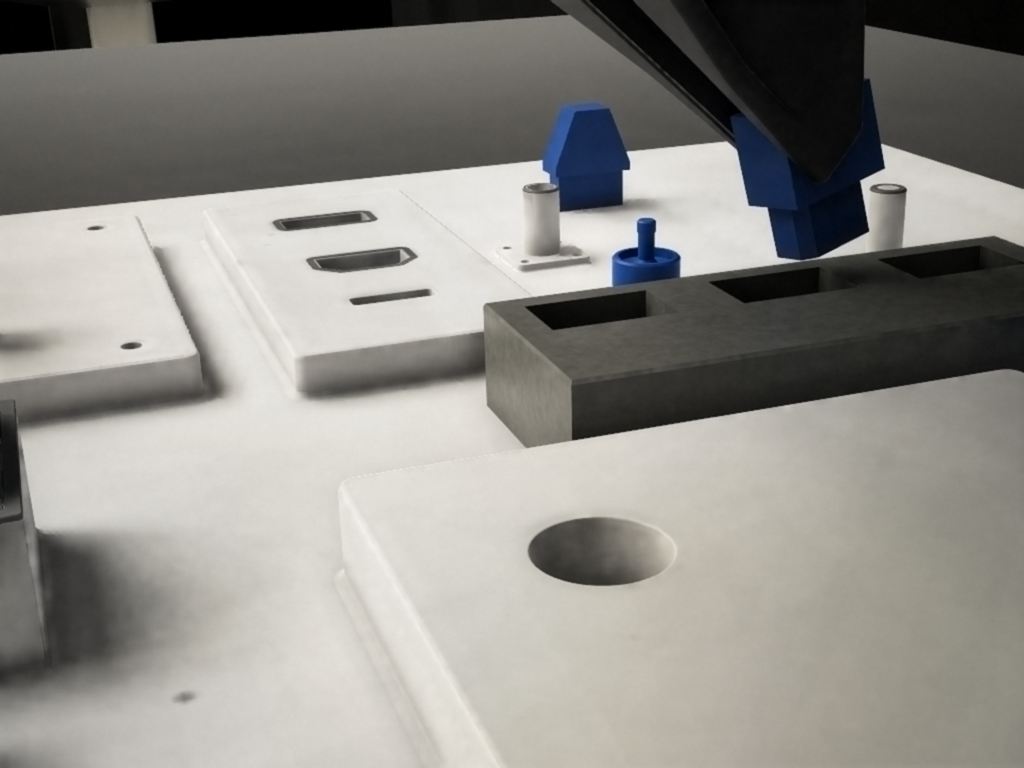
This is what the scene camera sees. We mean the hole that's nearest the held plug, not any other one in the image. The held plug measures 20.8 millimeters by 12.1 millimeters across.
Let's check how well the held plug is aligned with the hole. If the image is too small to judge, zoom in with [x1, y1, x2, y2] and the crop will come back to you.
[664, 110, 1024, 470]
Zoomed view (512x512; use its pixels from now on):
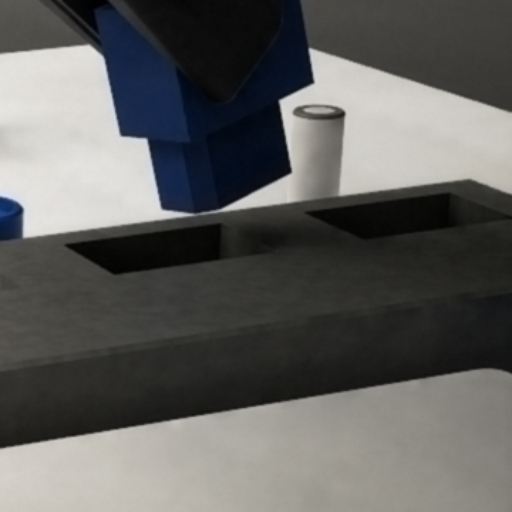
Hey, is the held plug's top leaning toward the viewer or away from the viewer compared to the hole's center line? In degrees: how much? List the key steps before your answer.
If it were straight, the held plug would be seen about 75° from end-on
It's seen about 72° from end-on
Its top leans 75 - 72 = 3° toward the viewer, so its lower end points away from the viewer
Answer: toward, 3°
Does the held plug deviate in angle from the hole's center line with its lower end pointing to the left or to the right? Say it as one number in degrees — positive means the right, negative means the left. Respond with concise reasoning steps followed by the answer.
Lower end at [232, 188]
10 mm back along its center line: [217, 110]
If it were straight, that would be at [236, 107]
The difference has a component of 19.1 px to the left
At about 8.54 px/mm, that's 19.1 / 8.54 = 2.2 mm
Its top leans asin(2.2 / 10) = 13° that way, so its lower end points to the right
Answer: 13
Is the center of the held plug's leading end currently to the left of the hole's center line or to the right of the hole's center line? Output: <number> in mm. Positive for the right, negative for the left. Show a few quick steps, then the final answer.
Lower end at [232, 188], hole at [169, 248]
Gap along the axis ≈ 5.7 mm
Pushed straight in, it lands at [229, 233]
Its miss has a component of 59.3 px to the right
Scale that way ≈ 8.42 px/mm
Offset = 59.3 / 8.42 = 7.0 mm
Answer: 7.0
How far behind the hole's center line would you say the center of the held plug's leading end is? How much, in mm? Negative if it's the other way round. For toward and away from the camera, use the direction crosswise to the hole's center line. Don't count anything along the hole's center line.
7.1
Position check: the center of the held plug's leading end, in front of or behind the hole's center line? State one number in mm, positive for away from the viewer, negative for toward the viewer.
7.1
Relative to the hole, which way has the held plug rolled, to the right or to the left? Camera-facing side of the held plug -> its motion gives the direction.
right
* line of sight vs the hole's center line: 73°
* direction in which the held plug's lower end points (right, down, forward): [0.26, 0.90, 0.35]
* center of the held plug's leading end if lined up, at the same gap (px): [171, 202]
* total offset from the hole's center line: 10.0 mm
